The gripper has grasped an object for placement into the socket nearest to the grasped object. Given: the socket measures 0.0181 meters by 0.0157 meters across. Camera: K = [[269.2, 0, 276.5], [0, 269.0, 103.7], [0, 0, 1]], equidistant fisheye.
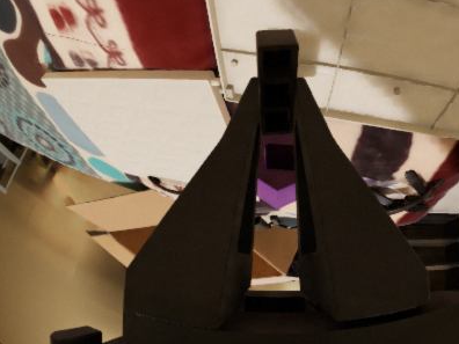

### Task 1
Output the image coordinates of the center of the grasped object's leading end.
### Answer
(275, 125)
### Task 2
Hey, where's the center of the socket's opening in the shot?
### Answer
(280, 156)
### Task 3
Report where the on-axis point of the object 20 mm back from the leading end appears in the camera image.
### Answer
(276, 90)
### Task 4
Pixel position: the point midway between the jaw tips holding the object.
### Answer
(277, 87)
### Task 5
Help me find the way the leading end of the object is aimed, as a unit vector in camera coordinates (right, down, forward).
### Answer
[-0.01, 0.74, 0.68]
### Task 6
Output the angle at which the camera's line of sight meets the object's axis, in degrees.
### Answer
43
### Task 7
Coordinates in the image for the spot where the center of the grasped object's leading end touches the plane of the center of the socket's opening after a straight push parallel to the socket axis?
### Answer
(276, 160)
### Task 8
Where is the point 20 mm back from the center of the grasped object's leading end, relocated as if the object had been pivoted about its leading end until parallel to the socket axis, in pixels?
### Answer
(275, 95)
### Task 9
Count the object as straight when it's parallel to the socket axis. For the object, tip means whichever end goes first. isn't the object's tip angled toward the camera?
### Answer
yes
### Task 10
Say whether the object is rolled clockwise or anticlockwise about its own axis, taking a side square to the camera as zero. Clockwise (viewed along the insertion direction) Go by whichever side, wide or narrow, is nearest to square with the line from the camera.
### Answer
anticlockwise
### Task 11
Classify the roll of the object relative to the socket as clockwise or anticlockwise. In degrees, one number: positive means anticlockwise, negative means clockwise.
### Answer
11
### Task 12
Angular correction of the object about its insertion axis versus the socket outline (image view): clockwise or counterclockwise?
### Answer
clockwise
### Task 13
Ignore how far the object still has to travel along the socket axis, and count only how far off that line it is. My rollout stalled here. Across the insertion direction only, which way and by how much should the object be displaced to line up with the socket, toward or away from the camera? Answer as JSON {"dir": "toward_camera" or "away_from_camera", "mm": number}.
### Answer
{"dir": "away_from_camera", "mm": 2.2}
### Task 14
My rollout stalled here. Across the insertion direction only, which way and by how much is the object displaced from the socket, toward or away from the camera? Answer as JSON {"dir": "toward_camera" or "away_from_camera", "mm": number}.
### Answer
{"dir": "toward_camera", "mm": 2.2}
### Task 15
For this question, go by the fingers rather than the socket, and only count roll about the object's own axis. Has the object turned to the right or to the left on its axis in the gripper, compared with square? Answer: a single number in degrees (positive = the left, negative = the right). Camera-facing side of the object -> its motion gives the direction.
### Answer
-7
